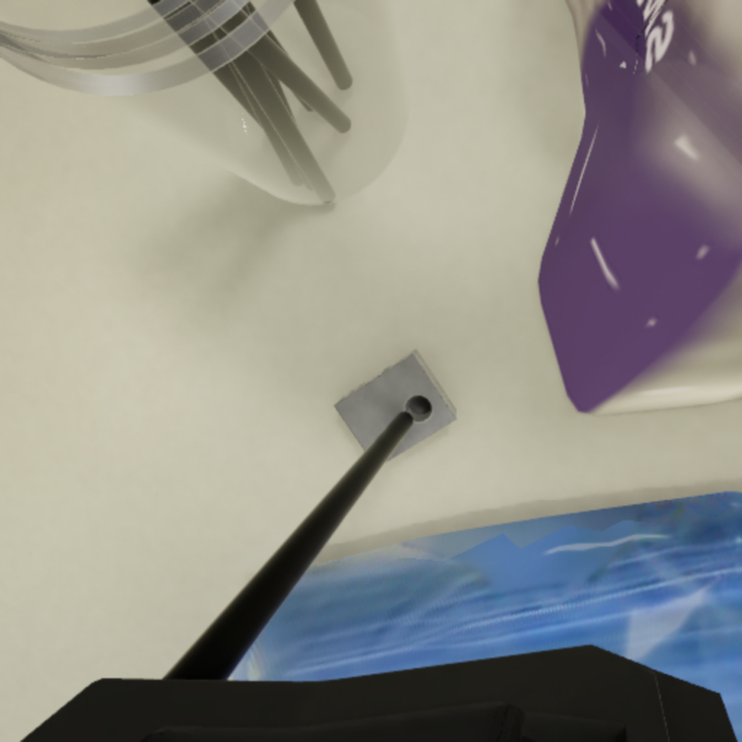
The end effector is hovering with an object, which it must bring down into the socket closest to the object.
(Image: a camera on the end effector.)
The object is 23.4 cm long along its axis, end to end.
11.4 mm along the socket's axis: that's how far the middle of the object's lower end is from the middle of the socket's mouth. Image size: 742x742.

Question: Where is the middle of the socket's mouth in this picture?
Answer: (418, 408)
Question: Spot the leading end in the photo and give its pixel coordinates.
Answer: (404, 420)
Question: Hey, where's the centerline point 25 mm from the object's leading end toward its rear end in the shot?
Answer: (392, 435)
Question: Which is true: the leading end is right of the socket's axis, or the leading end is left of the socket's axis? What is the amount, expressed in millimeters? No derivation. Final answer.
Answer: 5.9 mm left
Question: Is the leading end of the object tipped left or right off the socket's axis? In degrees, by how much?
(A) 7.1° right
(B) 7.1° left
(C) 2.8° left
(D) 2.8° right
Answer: A
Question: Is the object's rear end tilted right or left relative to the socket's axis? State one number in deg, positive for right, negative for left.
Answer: -7.1
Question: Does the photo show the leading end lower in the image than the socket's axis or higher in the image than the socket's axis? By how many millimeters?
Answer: 3.4 mm lower
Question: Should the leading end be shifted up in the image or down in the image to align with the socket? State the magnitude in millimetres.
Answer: 3.4 mm up
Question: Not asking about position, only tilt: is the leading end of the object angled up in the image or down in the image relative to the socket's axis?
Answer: up
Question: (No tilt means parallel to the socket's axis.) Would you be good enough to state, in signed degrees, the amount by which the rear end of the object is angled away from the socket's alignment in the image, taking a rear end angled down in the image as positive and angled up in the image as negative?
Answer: +2.1°
